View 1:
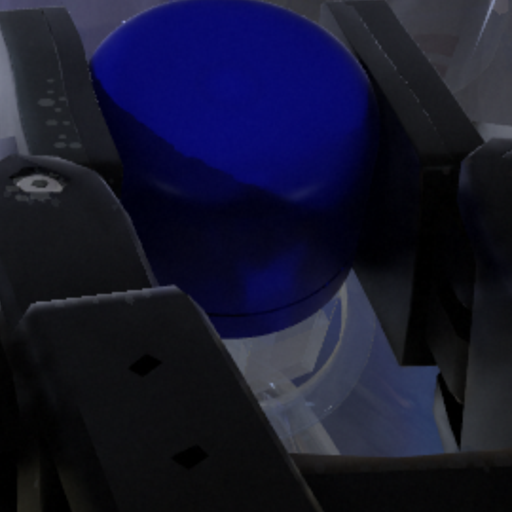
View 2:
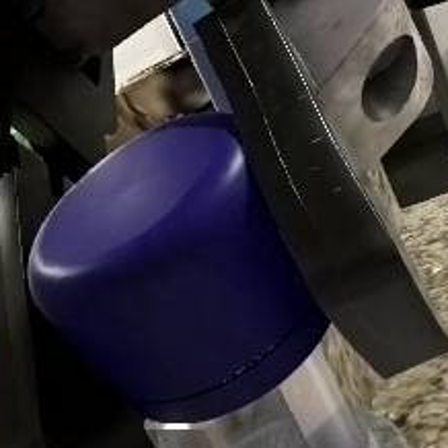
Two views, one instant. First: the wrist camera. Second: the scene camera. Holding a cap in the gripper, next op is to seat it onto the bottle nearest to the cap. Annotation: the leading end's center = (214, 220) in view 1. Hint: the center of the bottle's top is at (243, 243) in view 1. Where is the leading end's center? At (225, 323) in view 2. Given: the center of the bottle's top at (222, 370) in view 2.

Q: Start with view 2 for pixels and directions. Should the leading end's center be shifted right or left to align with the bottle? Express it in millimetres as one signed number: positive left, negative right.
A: 3
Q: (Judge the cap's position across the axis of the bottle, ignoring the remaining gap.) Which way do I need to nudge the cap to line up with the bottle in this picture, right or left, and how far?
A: Left, 3 mm
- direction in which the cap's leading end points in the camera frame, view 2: [0.53, 0.65, 0.54]
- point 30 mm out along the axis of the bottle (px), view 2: (101, 144)
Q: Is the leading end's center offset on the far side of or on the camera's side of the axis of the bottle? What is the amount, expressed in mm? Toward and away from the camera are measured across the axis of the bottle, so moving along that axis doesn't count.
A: 1 mm to the camera's side
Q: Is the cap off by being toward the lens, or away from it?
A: Toward the lens, 1 mm.
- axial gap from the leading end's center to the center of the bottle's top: 6 mm
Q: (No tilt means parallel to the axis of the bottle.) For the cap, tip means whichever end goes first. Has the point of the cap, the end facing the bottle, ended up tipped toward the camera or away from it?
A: Away from it
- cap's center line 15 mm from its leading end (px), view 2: (155, 229)
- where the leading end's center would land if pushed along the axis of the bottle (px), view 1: (211, 240)
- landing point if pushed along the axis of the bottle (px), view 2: (246, 363)
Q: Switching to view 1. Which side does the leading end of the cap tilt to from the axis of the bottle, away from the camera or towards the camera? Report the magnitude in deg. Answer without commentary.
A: 16° towards
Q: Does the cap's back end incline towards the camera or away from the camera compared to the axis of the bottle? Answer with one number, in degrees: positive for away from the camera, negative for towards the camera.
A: 16
